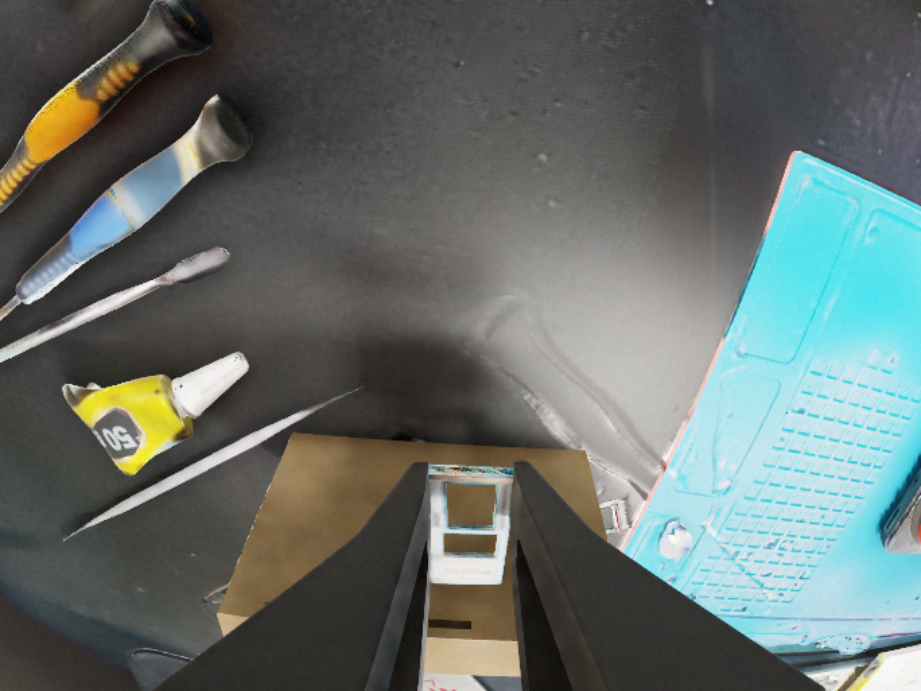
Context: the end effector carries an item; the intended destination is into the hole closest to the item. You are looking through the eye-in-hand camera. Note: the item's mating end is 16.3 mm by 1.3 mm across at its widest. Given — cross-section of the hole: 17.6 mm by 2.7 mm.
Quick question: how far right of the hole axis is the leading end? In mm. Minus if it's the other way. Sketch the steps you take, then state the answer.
Leading end at x=465, y=582, hole at x=435, y=623
Gap along the axis ≈ 16.5 mm
Pushed straight in, it lands at x=460, y=627
Its miss has a component of 25.9 px right
Scale that way ≈ 4.14 px/mm
Offset = 25.9 / 4.14 = 6.3 mm
Final answer: 6.3
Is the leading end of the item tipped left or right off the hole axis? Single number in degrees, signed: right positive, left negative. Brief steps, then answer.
Leading end at x=465, y=582
30 mm back along its center line: x=472, y=496
If it were straight, that would be at x=475, y=479
The difference has a component of 1.6 px left
At about 5.18 px/mm, that's 1.6 / 5.18 = 0.3 mm
Its tail end leans asin(0.3 / 30) = 1° that way, so its leading end points right
Final answer: 1
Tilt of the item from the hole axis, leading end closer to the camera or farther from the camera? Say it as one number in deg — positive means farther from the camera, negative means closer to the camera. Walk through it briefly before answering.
Leading end at x=465, y=582
30 mm back along its center line: x=472, y=496
If it were straight, that would be at x=475, y=479
The difference has a component of 15.5 px closer to the camera
At about 3.23 px/mm, that's 15.5 / 3.23 = 4.8 mm
Its tail end leans asin(4.8 / 30) = 9° that way, so its leading end points farther from the camera
Final answer: 9
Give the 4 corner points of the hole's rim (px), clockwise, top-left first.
x=399, y=616, x=471, y=621, x=471, y=629, x=398, y=625
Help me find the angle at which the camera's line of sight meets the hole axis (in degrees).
39
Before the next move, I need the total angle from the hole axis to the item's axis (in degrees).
9
